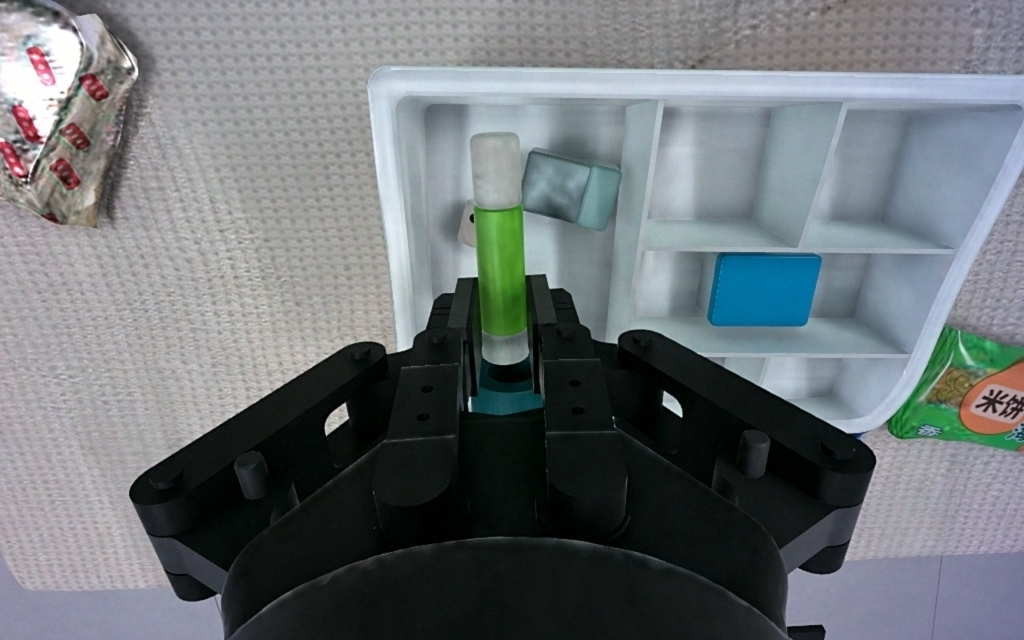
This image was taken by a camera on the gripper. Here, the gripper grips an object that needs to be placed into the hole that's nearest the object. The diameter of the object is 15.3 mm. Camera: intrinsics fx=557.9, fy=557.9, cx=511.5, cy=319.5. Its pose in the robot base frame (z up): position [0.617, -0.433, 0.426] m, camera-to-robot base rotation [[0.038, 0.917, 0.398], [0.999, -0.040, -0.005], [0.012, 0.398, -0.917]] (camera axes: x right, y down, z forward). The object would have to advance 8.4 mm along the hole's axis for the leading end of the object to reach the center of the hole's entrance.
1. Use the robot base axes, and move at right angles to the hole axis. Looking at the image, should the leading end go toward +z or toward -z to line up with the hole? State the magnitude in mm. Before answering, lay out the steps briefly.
Move to the right ≈ 1.9 mm, along [0.00, 1.00, -0.02]
Move further from the camera ≈ 4.0 mm, along [0.00, -0.02, -1.00]
z: 1.9 × -0.02 + 4.0 × -1.0 = -4.0 mm
=> 4.0 mm -z

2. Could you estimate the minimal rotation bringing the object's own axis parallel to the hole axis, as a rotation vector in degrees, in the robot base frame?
[0, 0, 0]

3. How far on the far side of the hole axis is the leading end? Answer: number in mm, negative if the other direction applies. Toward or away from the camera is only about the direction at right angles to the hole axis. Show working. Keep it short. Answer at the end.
Leading end at (505, 354), hole at (511, 370)
Gap along the axis ≈ 8.4 mm
Pushed straight in, it lands at (506, 376)
Its miss has a component of 5.6 px nearer to the camera
Scale that way ≈ 1.42 px/mm
Offset = 5.6 / 1.42 = 3.9 mm
=> -3.9

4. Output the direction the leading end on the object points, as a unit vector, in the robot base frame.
[1.00, 0.00, -0.01]
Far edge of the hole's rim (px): (511, 359)
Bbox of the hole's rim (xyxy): [487, 359, 536, 383]
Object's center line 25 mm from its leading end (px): (502, 283)
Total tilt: 1°
